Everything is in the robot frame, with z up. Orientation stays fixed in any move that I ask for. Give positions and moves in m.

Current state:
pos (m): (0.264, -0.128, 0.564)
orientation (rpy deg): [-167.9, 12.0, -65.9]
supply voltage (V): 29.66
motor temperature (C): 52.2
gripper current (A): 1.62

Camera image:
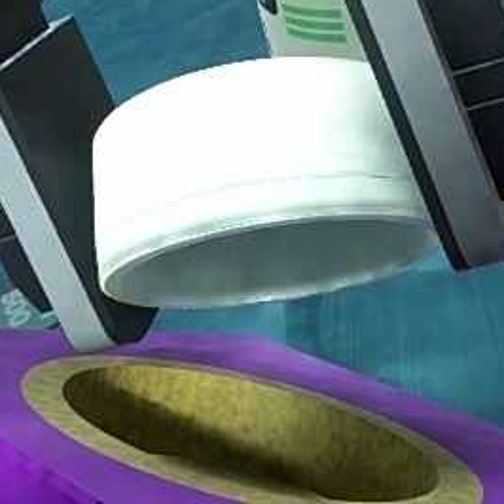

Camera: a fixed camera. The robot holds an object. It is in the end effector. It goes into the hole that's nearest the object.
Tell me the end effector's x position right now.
0.264
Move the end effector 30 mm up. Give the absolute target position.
(0.264, -0.128, 0.594)
